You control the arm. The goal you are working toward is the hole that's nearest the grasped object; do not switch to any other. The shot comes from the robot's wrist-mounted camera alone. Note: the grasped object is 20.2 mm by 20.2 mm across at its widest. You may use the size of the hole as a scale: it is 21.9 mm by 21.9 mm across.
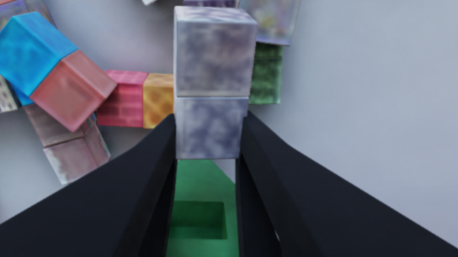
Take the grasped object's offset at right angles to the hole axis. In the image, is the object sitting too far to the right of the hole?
Yes

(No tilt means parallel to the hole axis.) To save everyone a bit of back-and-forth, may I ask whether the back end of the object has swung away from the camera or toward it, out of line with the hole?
Toward

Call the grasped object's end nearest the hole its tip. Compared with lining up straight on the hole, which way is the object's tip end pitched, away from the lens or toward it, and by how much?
Away from the lens, 4.5°

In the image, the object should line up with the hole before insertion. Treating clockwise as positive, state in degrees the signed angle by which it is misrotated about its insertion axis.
-5.6°

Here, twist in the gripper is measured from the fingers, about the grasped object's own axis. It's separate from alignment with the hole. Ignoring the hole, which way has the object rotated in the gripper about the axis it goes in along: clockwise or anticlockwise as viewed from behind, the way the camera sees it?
anticlockwise

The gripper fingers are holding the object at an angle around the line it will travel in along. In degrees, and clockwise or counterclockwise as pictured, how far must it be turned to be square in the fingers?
6.8 degrees, clockwise

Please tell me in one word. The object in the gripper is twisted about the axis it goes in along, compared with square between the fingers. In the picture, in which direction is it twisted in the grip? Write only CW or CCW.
CCW
